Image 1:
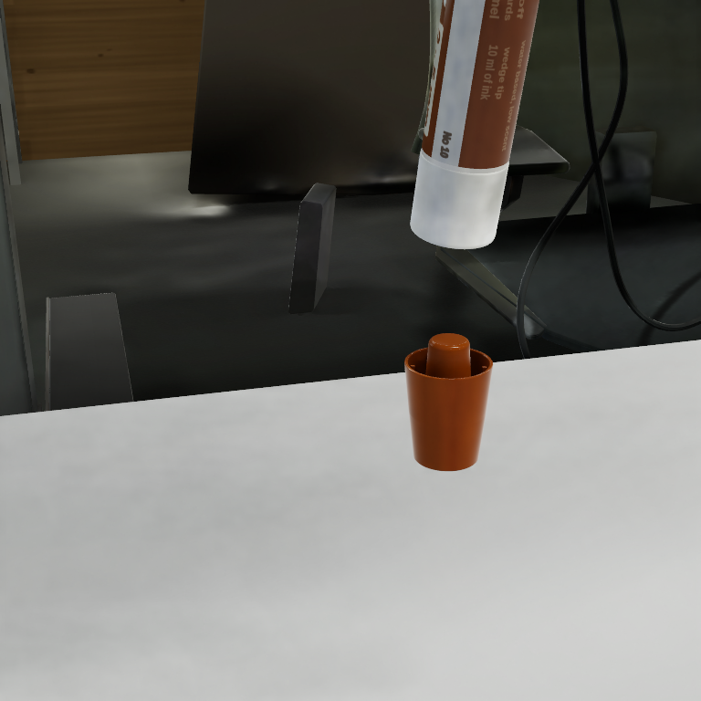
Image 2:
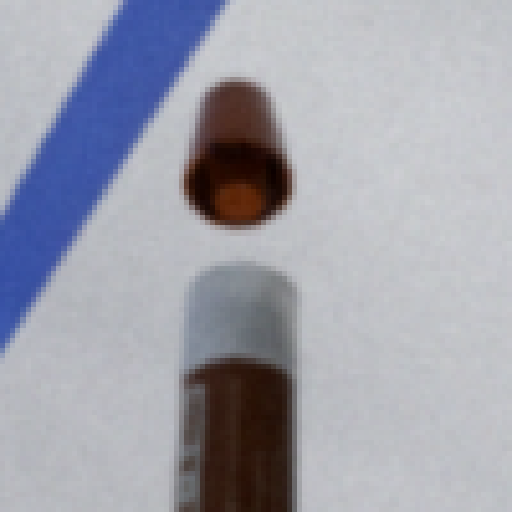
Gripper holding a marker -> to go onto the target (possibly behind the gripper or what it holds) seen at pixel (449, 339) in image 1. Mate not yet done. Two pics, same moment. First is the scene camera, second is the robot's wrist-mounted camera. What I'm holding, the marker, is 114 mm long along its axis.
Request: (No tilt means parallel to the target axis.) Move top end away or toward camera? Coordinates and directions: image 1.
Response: away
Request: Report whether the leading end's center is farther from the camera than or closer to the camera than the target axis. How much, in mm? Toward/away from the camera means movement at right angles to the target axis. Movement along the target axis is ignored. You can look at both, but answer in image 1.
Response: Farther, 0.2 mm
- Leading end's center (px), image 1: (452, 230)
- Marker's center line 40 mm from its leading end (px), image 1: (484, 37)
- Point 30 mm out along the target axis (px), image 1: (453, 202)
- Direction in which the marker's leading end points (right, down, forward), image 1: [-0.10, 0.85, 0.52]
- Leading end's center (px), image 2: (242, 297)
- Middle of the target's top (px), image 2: (238, 203)
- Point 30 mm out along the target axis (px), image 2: (241, 324)
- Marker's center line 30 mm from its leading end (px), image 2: (236, 467)
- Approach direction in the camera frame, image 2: [-0.03, -0.74, 0.67]
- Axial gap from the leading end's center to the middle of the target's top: 24.1 mm
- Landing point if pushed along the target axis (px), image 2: (239, 203)
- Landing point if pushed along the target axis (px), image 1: (449, 339)
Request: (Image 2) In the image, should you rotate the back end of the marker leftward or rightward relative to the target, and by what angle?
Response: Rightward, 3°
